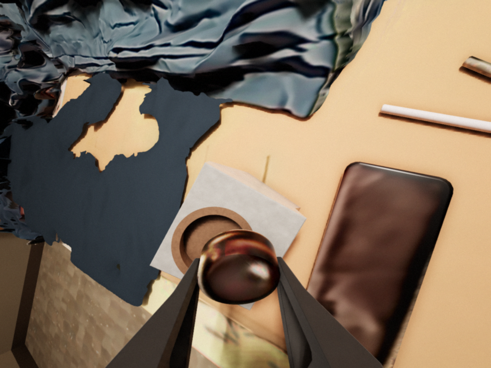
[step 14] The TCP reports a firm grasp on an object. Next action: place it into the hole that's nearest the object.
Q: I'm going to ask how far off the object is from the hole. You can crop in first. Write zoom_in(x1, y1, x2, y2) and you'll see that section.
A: zoom_in(140, 120, 340, 320)
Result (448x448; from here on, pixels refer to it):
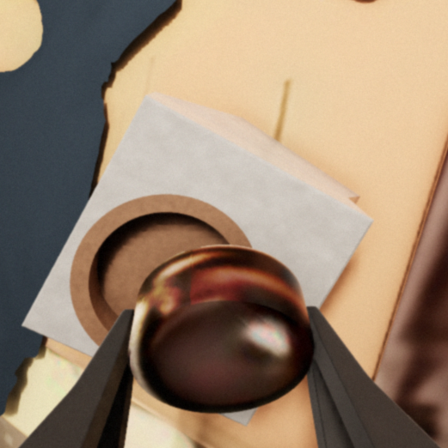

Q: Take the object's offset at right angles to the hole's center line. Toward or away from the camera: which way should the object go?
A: Away from the camera

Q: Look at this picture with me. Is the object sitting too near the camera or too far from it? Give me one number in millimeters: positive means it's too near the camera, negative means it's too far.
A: +1.9 mm
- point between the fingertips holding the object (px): [220, 318]
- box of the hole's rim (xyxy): [89, 212, 241, 354]

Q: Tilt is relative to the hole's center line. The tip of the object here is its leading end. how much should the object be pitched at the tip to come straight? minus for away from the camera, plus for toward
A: -21.0°

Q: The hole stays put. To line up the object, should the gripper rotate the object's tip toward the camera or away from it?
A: Rotate the tip 21.0° away from the camera.
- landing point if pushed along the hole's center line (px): [219, 281]
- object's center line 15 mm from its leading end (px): [221, 347]
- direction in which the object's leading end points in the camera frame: [-0.05, -0.50, 0.87]
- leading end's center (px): [220, 305]
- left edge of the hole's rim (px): [88, 282]
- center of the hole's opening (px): [166, 285]
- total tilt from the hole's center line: 21.0°
